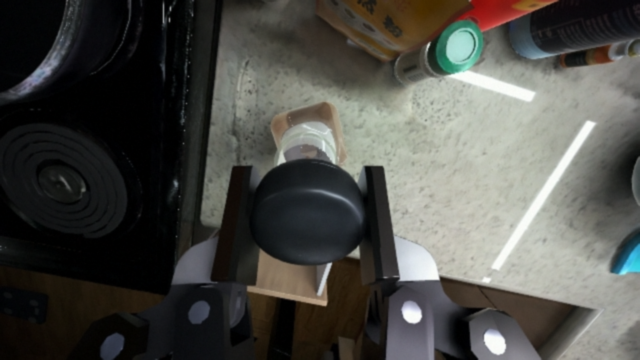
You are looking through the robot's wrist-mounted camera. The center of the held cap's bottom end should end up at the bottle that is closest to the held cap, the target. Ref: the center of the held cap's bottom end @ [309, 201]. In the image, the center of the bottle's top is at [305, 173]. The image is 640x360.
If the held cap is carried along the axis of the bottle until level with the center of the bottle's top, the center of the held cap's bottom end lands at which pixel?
[310, 173]
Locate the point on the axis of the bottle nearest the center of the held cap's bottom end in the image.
[301, 201]
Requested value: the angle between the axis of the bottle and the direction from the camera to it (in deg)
17.9°
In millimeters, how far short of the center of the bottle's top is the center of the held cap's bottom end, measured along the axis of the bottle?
35.0 mm
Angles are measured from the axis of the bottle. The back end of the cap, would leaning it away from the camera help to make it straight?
No
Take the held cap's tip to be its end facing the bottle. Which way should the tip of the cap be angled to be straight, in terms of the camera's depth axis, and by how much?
Away from the camera, 17.2°
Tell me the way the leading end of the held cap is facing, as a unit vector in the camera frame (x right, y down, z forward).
[-0.01, -0.60, 0.80]
